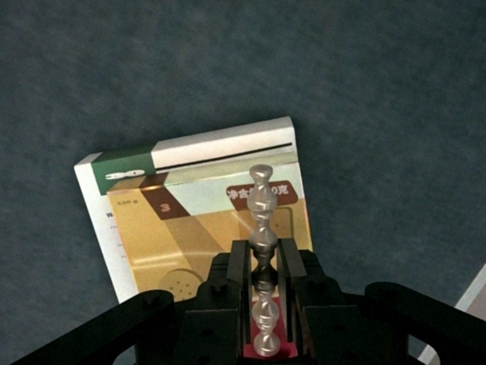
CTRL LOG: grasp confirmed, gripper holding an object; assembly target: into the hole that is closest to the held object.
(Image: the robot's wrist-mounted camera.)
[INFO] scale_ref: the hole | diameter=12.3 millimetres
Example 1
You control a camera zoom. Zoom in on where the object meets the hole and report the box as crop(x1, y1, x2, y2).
crop(220, 245, 340, 365)
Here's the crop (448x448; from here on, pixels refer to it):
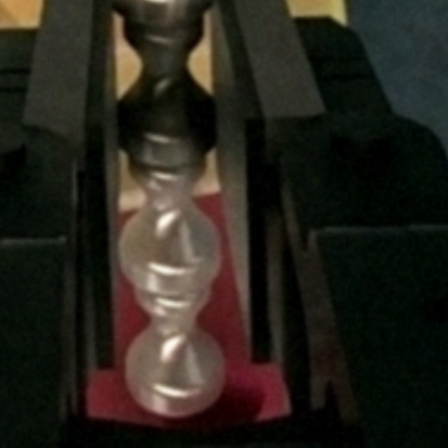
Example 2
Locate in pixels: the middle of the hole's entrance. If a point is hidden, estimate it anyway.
x=210, y=398
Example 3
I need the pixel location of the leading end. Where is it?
x=175, y=385
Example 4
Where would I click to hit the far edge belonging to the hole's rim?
x=202, y=360
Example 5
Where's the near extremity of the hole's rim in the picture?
x=219, y=439
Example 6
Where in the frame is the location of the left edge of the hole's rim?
x=156, y=410
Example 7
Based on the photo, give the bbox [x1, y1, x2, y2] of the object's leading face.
[127, 351, 224, 421]
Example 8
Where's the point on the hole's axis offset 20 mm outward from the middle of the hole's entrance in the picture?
x=180, y=252
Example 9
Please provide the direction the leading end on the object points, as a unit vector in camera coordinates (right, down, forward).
[0.05, 0.94, 0.33]
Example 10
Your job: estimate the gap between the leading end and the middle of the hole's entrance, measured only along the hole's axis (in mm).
2.3
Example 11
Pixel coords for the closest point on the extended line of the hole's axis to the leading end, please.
x=207, y=382
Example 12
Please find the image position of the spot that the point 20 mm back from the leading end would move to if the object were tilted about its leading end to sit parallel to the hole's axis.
x=144, y=238
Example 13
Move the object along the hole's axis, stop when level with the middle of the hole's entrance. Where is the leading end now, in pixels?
x=179, y=401
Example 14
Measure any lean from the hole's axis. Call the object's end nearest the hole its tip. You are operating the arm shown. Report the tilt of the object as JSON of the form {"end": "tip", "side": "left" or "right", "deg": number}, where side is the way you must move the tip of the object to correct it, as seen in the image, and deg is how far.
{"end": "tip", "side": "right", "deg": 8}
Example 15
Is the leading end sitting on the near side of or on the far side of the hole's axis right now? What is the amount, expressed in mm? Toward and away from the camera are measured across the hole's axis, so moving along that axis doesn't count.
0.6 mm to the far side
